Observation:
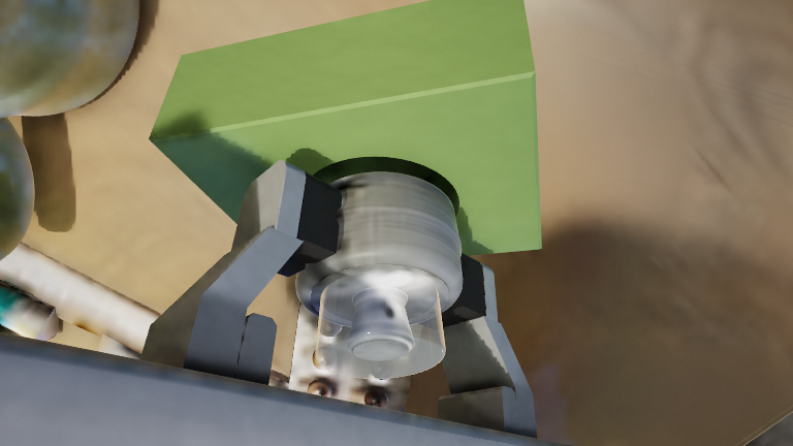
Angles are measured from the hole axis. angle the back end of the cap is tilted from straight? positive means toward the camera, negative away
+4°

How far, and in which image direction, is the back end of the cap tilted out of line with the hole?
4° to the right

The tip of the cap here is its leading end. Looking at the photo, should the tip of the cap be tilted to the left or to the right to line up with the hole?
To the right.

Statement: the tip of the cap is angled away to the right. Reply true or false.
false
